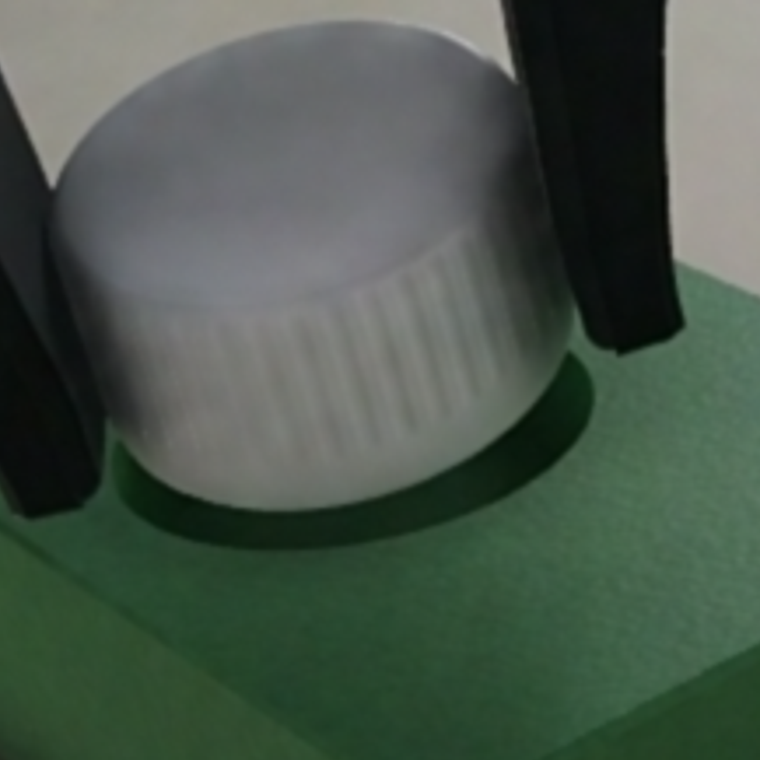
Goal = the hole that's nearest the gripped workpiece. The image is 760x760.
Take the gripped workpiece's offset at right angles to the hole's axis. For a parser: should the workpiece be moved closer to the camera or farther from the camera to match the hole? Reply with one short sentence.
It should be moved farther from the camera.
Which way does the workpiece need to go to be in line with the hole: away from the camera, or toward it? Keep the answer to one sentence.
It needs to go away from the camera.
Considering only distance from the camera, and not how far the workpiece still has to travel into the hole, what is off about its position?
It is too close to the camera
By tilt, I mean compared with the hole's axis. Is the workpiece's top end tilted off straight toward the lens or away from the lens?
Toward the lens, 13 degrees.
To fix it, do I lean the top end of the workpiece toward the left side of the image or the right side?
Right side
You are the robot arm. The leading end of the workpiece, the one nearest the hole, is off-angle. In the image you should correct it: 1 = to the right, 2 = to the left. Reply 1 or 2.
2
